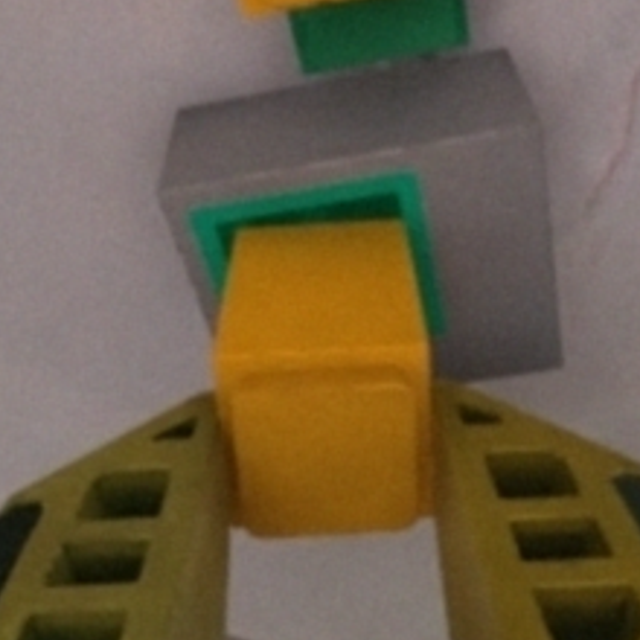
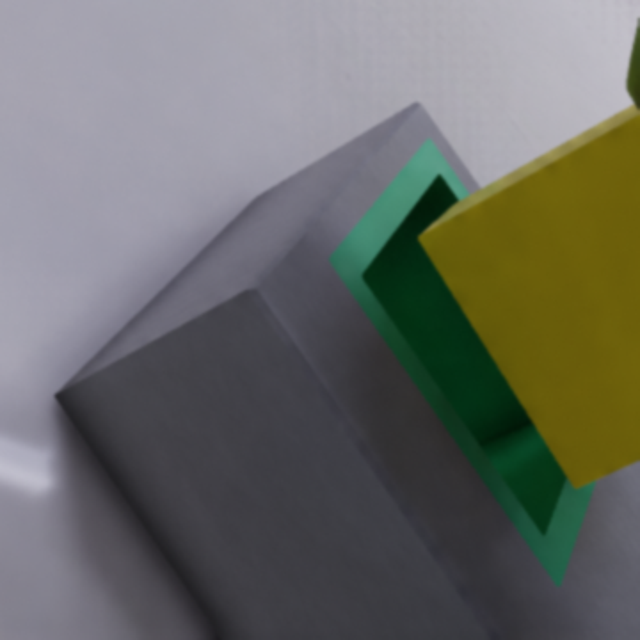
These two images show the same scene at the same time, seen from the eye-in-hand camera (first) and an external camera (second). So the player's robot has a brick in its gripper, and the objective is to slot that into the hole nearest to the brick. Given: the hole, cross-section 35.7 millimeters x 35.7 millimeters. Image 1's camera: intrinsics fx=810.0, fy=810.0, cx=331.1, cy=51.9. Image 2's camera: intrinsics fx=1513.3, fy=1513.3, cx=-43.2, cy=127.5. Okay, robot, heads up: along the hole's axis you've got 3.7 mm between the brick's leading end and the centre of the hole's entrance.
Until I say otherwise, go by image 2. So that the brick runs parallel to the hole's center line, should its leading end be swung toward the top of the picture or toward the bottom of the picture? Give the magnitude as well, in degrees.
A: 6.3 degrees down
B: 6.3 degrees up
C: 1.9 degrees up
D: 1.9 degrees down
C

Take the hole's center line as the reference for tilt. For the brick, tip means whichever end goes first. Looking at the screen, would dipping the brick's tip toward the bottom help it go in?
No

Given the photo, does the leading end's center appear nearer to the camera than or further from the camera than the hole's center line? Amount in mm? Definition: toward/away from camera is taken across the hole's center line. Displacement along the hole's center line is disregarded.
Nearer, 1.9 mm

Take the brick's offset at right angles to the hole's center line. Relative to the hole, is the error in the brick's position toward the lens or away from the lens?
Toward the lens

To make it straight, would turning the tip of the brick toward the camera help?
No

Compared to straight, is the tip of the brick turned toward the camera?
Yes

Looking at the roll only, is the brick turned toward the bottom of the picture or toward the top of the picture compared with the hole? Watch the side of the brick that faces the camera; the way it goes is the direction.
Up

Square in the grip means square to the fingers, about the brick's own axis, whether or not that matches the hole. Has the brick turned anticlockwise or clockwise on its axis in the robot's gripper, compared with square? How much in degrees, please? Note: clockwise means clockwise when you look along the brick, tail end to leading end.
Anticlockwise, 1.0 degrees
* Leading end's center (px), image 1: (324, 296)
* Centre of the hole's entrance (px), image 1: (323, 275)
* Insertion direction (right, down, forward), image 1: [-0.03, -0.48, 0.88]
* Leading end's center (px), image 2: (509, 333)
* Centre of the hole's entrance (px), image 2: (487, 340)
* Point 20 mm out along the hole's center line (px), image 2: (636, 271)
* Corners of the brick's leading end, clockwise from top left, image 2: (416, 237), (455, 203), (591, 417), (575, 490)
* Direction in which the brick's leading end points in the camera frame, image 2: [-0.75, 0.51, 0.41]
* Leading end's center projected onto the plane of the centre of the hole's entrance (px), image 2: (483, 345)
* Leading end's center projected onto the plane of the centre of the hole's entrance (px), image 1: (324, 282)

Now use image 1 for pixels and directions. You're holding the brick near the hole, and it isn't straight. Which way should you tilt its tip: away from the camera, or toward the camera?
toward

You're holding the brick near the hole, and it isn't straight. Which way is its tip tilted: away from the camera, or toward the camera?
away
